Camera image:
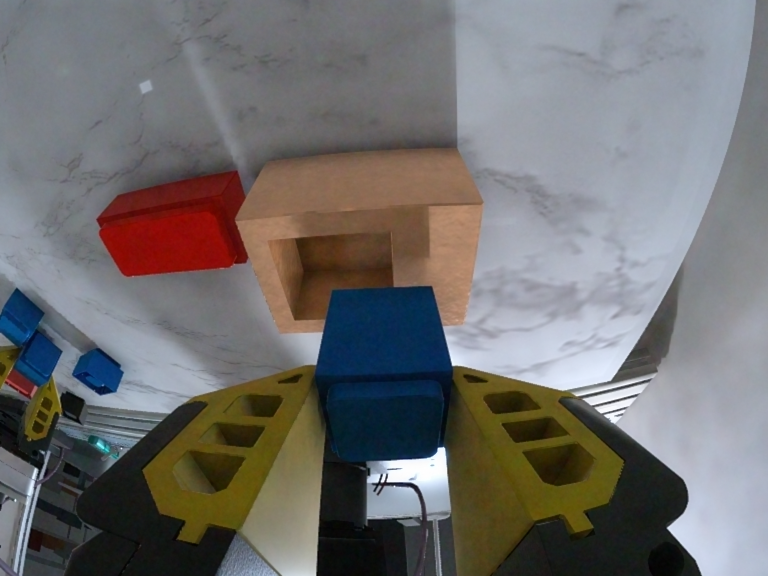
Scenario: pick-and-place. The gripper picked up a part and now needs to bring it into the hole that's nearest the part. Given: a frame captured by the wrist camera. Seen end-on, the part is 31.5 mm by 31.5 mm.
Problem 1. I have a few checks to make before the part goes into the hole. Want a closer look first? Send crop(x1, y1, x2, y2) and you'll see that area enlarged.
crop(140, 150, 510, 520)
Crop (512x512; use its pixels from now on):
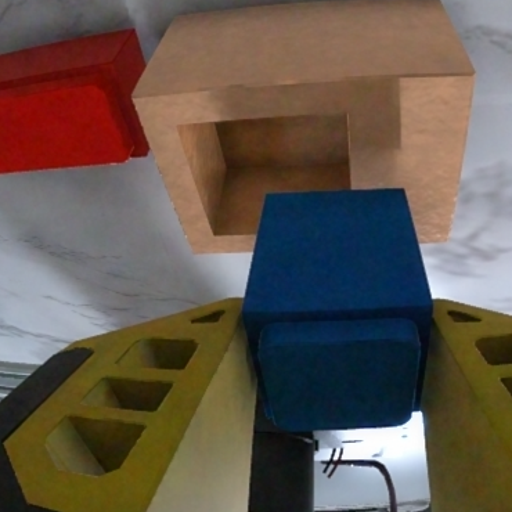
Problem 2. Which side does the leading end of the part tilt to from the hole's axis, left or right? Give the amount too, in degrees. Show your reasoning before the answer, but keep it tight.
Leading end at (337, 246)
30 mm back along its center line: (339, 338)
If it were straight, that would be at (341, 359)
The difference has a component of 3.9 px left
At about 5.01 px/mm, that's 3.9 / 5.01 = 0.8 mm
Its back end leans asin(0.8 / 30) = 2° that way, so its leading end points right
So: Right, 2°
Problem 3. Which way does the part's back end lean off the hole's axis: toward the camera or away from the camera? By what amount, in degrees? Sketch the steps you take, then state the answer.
If it were straight, the part would be seen about 51° from end-on
It's seen about 37° from end-on
Its back end leans 51 - 37 = 14° toward the camera, so its leading end points away from the camera
So: Toward, 14°
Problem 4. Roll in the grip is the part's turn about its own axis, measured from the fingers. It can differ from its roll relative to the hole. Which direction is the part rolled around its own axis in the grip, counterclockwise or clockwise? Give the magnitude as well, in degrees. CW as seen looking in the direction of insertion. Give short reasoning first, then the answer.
Across its leading end, its midline runs from (272, 248) to (402, 243)
Square in the fingers, that would run from (272, 247) to (402, 245)
So it's rolled about 2° counterclockwise
So: Counterclockwise, 2°
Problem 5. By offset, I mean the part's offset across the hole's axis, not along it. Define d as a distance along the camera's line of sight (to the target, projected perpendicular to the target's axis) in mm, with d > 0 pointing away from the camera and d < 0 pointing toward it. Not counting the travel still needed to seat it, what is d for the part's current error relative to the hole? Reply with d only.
14.1
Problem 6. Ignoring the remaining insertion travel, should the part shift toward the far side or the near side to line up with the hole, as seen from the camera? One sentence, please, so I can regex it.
It should shift toward the near side.
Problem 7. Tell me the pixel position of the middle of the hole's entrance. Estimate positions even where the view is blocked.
(271, 182)
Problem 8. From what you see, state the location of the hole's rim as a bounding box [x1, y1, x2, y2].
[175, 112, 353, 236]
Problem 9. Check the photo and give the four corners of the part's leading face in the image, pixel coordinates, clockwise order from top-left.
(265, 192), (404, 187), (400, 291), (279, 296)
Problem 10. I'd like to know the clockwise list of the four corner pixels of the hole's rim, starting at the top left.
(175, 124), (348, 112), (353, 229), (213, 236)
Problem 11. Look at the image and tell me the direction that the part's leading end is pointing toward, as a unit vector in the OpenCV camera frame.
[-0.01, -0.50, 0.86]
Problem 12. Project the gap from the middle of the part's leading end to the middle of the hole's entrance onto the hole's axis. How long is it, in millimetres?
7.1 mm
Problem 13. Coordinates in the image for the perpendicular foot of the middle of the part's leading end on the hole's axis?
(269, 204)
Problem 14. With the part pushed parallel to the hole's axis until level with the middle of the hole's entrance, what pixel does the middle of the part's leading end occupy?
(336, 224)
